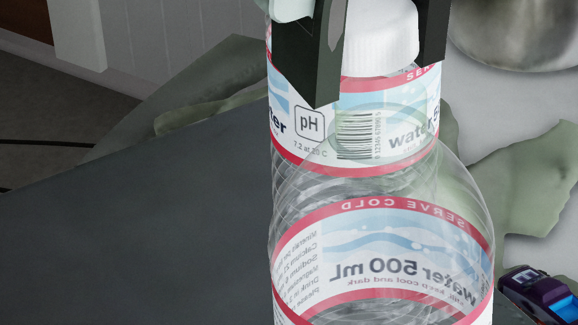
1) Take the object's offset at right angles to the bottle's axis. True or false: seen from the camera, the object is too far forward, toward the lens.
True
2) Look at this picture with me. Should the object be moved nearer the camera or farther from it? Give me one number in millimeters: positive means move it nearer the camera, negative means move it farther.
-1.0 mm
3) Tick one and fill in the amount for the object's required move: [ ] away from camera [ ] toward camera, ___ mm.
Away from camera, 1.0 mm
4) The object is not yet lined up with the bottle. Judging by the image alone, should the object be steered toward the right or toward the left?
Toward the right
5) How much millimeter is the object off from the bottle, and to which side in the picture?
3.9 mm to the left
